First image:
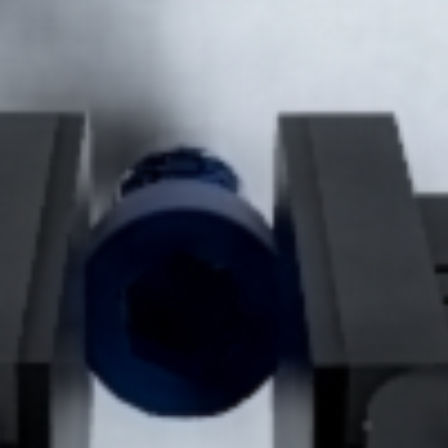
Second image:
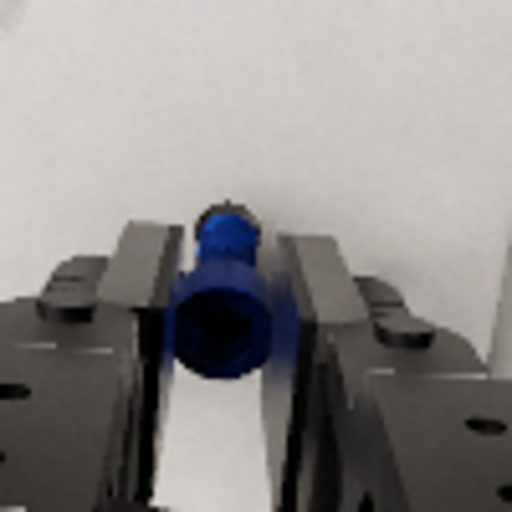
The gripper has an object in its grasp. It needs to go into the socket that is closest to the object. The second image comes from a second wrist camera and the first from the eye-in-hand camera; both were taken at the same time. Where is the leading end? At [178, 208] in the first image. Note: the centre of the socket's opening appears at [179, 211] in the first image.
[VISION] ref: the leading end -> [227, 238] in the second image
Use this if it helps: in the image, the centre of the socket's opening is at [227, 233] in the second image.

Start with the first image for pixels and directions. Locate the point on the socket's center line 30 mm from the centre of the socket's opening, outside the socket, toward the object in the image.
[191, 341]

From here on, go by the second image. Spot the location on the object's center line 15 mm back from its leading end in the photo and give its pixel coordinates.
[225, 286]

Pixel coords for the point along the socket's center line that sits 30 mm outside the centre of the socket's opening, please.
[218, 330]

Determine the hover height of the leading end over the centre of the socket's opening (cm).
0.08 cm

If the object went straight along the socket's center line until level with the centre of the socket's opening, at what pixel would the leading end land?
[228, 236]

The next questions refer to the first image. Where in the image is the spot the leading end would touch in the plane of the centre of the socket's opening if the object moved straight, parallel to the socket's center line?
[178, 205]

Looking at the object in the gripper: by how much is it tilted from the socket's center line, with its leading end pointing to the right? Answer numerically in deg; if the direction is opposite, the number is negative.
1

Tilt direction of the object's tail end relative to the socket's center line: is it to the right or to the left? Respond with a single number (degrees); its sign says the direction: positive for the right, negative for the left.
-1

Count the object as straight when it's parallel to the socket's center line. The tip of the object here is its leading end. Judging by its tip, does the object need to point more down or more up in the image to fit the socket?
up
